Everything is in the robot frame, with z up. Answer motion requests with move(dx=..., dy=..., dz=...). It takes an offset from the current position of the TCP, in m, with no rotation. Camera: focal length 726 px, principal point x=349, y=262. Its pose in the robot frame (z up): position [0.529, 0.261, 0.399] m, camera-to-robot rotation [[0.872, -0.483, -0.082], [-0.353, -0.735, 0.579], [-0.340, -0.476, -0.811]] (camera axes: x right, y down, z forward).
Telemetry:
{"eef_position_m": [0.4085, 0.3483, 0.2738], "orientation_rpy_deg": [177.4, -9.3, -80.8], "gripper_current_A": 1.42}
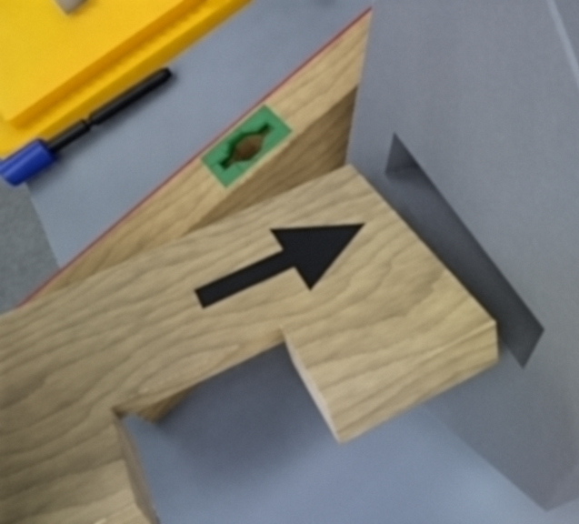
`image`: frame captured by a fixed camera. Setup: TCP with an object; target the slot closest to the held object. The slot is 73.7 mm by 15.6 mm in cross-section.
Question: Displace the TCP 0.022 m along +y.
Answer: move(dx=0.0000, dy=0.0220, dz=0.0000)
